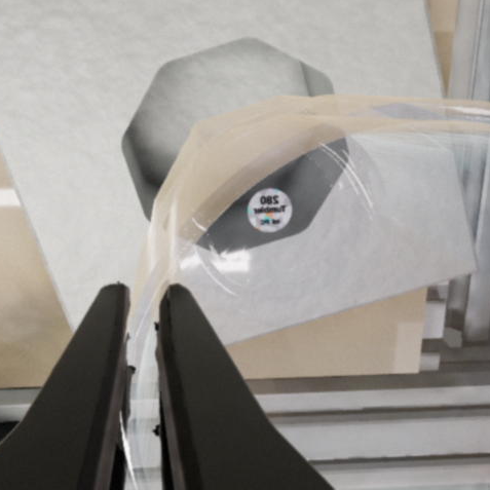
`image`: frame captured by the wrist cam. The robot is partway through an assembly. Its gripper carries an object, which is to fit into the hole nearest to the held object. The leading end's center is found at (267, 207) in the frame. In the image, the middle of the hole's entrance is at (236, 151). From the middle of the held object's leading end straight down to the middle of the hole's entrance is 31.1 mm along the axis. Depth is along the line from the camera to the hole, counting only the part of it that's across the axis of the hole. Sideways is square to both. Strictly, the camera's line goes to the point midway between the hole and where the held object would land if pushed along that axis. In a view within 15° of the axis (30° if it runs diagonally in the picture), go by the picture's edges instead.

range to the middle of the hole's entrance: 19.7 cm
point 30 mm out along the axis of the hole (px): (255, 186)
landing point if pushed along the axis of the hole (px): (245, 167)
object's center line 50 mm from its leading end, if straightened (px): (324, 312)

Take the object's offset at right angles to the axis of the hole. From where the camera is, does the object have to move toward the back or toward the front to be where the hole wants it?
front

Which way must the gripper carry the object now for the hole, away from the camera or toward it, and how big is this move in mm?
Toward the camera, 6.9 mm.

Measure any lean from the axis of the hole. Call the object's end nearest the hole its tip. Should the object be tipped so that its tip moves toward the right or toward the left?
Its tip should move toward the right.

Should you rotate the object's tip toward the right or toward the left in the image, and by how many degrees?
Toward the right, 3.8°

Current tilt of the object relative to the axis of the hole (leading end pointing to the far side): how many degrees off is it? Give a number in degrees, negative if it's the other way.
6.4

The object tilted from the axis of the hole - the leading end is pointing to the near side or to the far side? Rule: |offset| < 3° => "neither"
far side
